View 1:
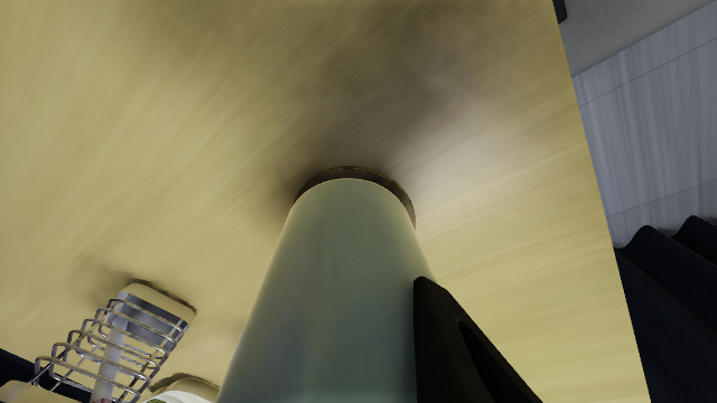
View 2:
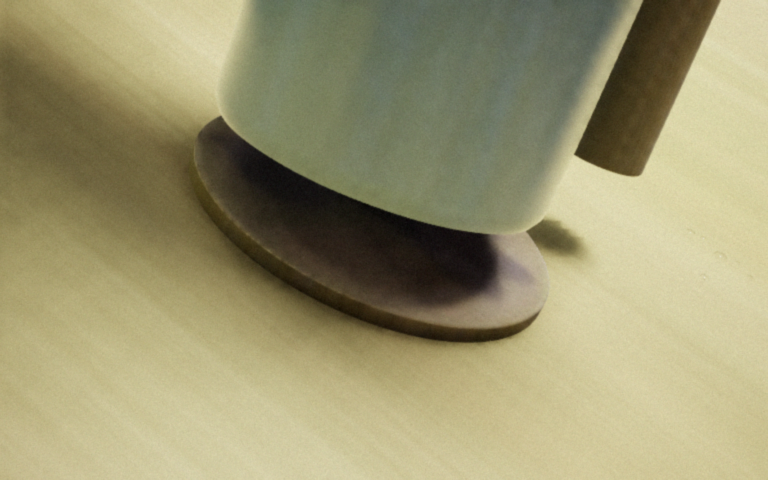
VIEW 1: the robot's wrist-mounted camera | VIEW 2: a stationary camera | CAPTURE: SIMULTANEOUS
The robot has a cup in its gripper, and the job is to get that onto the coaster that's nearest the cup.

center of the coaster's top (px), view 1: [352, 225]
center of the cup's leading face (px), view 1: [348, 231]
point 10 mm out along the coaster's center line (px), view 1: [350, 234]
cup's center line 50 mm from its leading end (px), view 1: [349, 297]
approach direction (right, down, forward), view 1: [0.11, -0.51, 0.85]
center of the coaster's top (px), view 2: [377, 207]
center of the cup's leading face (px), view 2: [379, 156]
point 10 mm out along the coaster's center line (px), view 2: [394, 171]
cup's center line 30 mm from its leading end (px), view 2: [427, 32]
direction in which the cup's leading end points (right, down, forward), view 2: [-0.35, 0.89, 0.31]
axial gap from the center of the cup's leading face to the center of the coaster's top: 1.3 cm
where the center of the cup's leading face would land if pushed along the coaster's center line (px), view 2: [357, 204]
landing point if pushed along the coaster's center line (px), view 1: [351, 219]

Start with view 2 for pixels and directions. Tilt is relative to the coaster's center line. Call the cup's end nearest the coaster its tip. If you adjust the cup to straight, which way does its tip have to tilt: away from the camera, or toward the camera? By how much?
Away from the camera, 8 degrees

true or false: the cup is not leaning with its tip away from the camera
true

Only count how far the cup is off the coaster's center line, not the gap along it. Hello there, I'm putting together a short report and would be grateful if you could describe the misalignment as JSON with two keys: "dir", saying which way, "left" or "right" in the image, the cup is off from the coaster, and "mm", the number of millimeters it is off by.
{"dir": "left", "mm": 4}

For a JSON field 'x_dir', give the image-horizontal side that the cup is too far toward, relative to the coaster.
left

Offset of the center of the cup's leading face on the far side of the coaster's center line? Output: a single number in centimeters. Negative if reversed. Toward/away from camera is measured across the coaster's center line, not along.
-0.3

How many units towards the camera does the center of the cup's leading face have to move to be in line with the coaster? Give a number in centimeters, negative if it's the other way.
-0.3

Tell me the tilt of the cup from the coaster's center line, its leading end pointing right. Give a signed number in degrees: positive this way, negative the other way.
4

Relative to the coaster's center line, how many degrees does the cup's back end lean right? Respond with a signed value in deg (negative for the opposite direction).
-4
